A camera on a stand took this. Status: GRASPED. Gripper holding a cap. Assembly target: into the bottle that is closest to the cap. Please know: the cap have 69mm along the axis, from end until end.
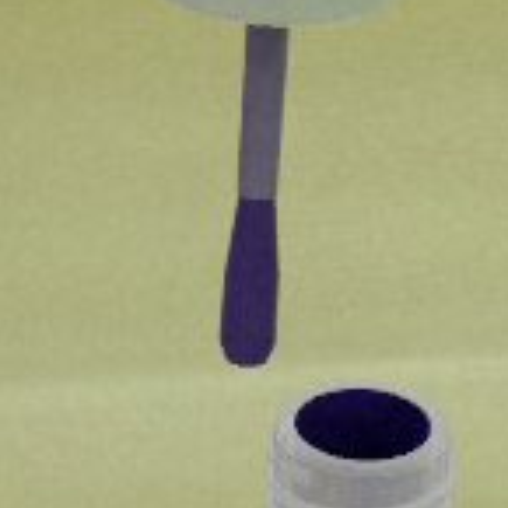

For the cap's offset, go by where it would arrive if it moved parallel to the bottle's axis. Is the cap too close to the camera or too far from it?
Too far

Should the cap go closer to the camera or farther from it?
Closer

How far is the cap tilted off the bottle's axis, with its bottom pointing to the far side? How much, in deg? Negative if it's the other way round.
-5

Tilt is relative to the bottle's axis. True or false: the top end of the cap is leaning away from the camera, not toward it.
True

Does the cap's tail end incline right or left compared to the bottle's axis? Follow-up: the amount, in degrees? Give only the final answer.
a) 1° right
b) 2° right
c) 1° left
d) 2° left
b

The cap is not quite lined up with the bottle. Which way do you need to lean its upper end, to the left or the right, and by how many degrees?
To the left, 2°
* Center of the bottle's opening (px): [362, 422]
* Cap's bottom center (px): [246, 358]
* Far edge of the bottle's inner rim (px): [363, 387]
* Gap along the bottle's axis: 2.6 mm
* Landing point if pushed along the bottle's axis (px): [245, 390]
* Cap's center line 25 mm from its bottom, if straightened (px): [257, 28]
